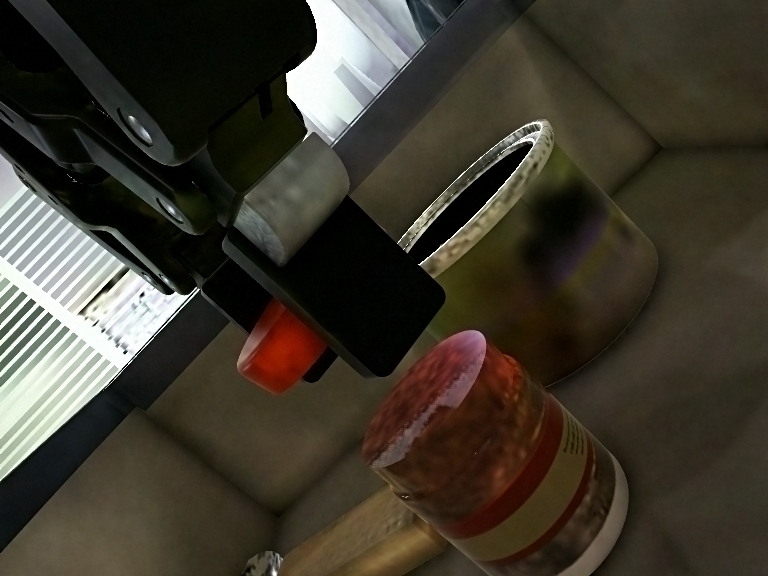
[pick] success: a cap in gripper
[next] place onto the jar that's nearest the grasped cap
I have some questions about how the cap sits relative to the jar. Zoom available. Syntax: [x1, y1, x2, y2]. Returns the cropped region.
[120, 156, 540, 576]
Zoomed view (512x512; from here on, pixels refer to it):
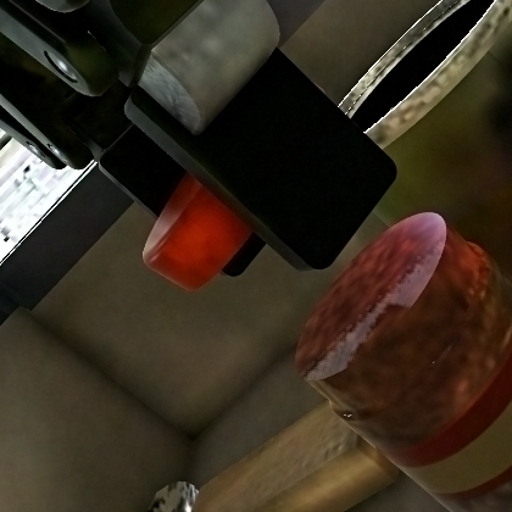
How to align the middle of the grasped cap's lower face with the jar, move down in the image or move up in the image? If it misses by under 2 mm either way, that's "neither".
neither
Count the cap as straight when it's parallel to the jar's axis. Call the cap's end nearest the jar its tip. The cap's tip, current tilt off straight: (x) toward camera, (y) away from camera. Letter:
y
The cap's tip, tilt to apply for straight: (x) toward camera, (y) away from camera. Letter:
x
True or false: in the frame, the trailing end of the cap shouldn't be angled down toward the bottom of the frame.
True
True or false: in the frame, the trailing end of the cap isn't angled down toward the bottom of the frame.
False
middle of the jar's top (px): x=366, y=291
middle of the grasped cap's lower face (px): x=255, y=187
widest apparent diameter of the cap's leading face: 241 px
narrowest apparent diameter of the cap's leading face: 42 px
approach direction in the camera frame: [0.72, 0.67, 0.18]
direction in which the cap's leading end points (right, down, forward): [0.80, 0.55, 0.24]
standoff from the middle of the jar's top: 29 mm
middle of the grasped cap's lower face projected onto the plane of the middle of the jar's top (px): x=367, y=289
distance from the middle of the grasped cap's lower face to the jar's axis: 0 mm
